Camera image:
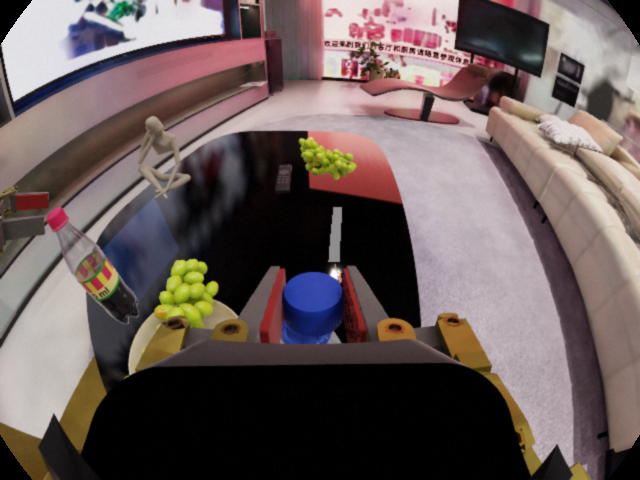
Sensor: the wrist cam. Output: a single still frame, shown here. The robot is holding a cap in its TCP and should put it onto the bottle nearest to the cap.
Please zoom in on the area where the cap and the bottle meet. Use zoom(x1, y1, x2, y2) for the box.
zoom(250, 250, 360, 360)
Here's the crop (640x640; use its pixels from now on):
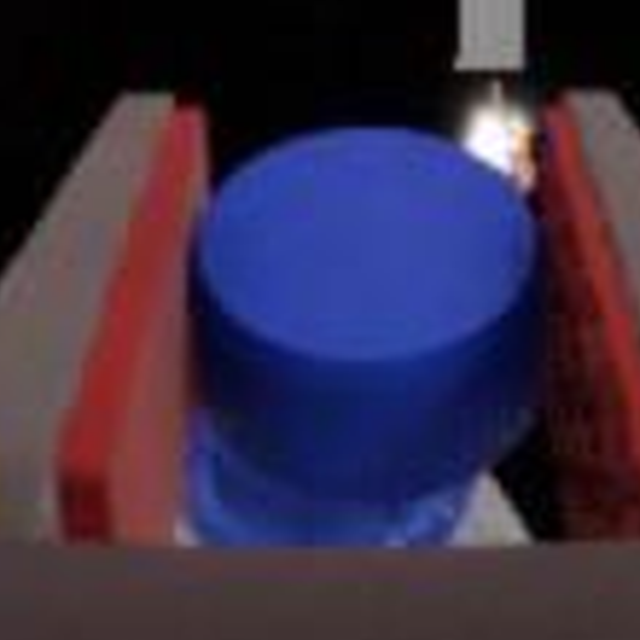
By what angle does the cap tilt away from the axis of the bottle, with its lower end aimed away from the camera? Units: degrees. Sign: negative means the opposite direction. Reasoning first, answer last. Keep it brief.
Lower end at (370, 366)
10 mm back along its center line: (368, 287)
If it were straight, that would be at (367, 306)
The difference has a component of 20.4 px farther from the camera
At about 10.2 px/mm, that's 20.4 / 10.2 = 2.0 mm
Its back end leans asin(2.0 / 10) = 12° that way, so its lower end points closer to the camera
Final answer: -12
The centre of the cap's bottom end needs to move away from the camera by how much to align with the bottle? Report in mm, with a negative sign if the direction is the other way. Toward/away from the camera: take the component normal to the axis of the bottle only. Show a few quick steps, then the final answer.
Lower end at (370, 366), bottle at (314, 377)
Gap along the axis ≈ 10.2 mm
Pushed straight on, it lands at (373, 420)
Its miss has a component of 48.5 px closer to the camera
Scale that way ≈ 9.26 px/mm
Offset = 48.5 / 9.26 = 5.2 mm
Final answer: 5.2
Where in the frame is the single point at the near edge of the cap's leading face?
(386, 505)
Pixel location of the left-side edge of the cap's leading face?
(195, 377)
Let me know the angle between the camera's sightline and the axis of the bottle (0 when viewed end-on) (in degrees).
30 degrees
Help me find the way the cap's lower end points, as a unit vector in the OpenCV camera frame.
[0.00, 0.84, 0.54]
